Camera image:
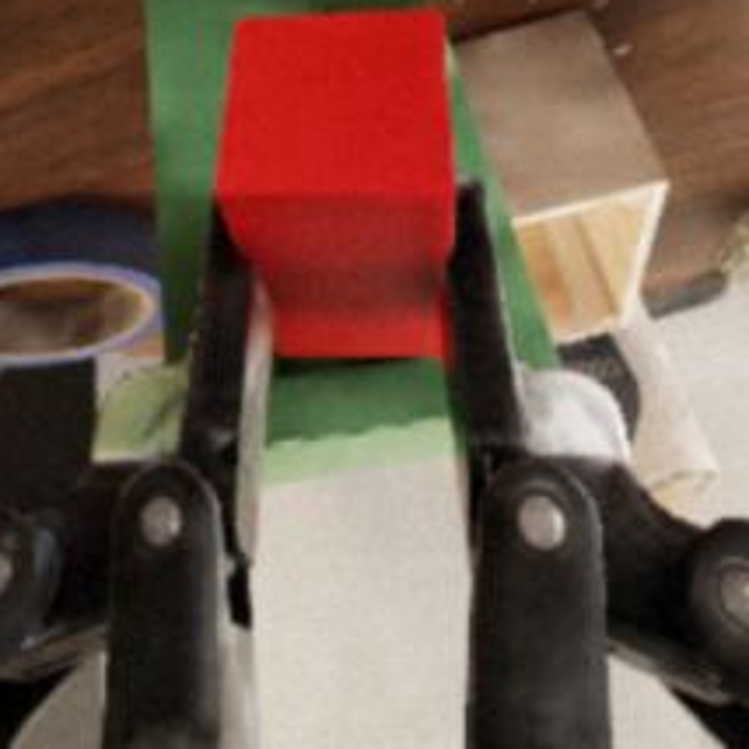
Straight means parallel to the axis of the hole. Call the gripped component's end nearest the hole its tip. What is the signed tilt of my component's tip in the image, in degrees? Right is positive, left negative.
10°

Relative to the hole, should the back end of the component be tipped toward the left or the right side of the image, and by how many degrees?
Toward the right side, 10 degrees

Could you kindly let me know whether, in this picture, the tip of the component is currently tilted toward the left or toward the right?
The tip is tilted toward the right.

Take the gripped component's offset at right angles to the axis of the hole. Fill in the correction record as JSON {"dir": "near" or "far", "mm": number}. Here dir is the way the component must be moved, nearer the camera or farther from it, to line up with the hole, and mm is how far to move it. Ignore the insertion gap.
{"dir": "far", "mm": 3.9}

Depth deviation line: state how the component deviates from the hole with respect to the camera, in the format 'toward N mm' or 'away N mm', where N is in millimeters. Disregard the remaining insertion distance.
toward 3.9 mm

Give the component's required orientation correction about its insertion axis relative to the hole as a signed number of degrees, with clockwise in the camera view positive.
-12°

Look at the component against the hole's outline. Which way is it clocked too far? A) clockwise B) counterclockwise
A

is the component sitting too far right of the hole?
yes

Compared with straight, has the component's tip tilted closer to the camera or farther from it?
Farther from the camera.

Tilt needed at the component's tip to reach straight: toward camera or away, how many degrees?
Toward, 4°

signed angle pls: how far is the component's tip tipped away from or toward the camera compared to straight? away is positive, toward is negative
+4°
